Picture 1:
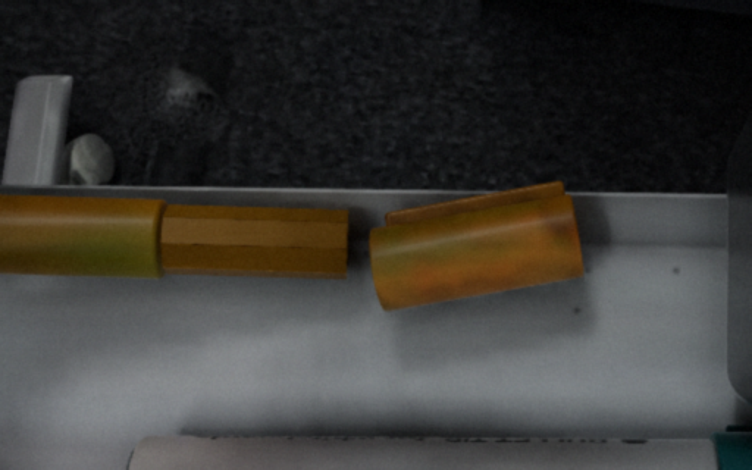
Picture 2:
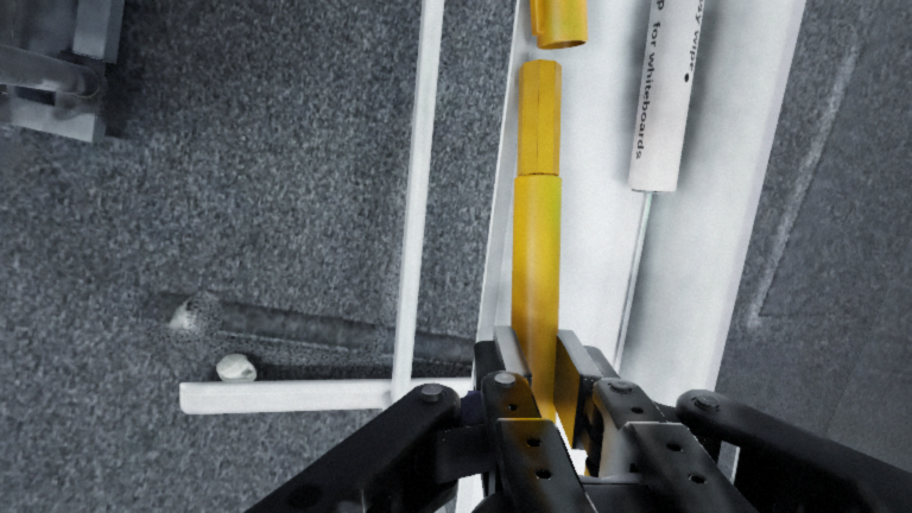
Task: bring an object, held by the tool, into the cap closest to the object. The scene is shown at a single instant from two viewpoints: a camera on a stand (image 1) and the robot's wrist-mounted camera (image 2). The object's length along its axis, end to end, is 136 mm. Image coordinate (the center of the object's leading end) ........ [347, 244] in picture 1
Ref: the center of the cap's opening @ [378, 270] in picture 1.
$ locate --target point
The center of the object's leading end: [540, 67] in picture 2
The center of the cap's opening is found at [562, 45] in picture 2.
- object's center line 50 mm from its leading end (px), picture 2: [536, 219]
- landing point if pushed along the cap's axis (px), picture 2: [539, 47]
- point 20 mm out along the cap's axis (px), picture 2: [563, 109]
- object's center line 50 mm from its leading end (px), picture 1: [94, 237]
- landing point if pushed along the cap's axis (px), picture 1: [377, 239]
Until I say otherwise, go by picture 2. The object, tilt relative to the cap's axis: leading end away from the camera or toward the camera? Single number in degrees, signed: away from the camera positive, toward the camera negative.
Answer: 14.6
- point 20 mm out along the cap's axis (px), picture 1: [279, 286]
